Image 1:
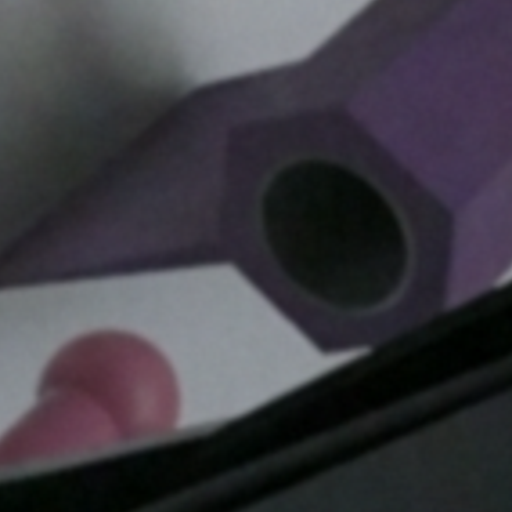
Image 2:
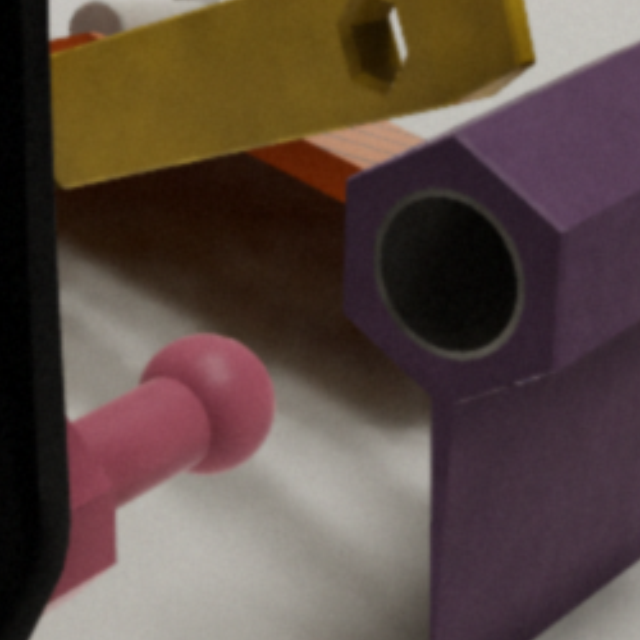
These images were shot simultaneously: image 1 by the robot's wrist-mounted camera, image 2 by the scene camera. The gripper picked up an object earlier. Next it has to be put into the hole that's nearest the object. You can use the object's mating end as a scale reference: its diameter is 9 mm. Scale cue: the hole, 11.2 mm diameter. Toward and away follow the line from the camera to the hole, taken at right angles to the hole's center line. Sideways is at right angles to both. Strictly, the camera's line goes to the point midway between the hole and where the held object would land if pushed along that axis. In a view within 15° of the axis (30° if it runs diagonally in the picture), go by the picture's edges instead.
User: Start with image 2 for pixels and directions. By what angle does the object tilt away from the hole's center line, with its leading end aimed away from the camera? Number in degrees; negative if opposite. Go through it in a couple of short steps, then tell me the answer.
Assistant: If it were straight, the object would be seen about 43° from end-on
It's seen about 43° from end-on
Its back end leans 43 - 43 = 0°
Answer: 0
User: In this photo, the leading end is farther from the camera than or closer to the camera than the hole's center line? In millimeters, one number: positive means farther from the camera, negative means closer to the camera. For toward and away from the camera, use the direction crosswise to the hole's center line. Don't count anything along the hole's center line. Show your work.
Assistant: Image 2: leading end at (246, 381), hole at (447, 275)
Image 1: leading end at (146, 364), hole at (333, 235)
Let g be the gap along the axis, d the offset away from image 2's camera, and s the offset downward in image 2
s ≈ -0.2 mm
In image 2 it looks 14.5 mm out along the axis: 0.61 g + 0.79 d = 14.5
In image 1 it looks -2.4 mm across the axis (down is positive): -0.99 d + 0.16 s = -2.4
Solving: g = 20.7 mm, d = 2.4 mm
Answer: 2.4
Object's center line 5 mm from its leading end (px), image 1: (103, 406)
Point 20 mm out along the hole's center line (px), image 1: (178, 386)
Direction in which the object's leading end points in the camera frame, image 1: [0.48, -0.43, 0.76]
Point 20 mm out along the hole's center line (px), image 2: (276, 368)
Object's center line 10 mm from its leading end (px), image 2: (150, 434)
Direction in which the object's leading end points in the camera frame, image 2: [0.63, -0.38, 0.68]
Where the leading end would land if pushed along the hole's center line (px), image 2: (422, 285)
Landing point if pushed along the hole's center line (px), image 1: (307, 211)
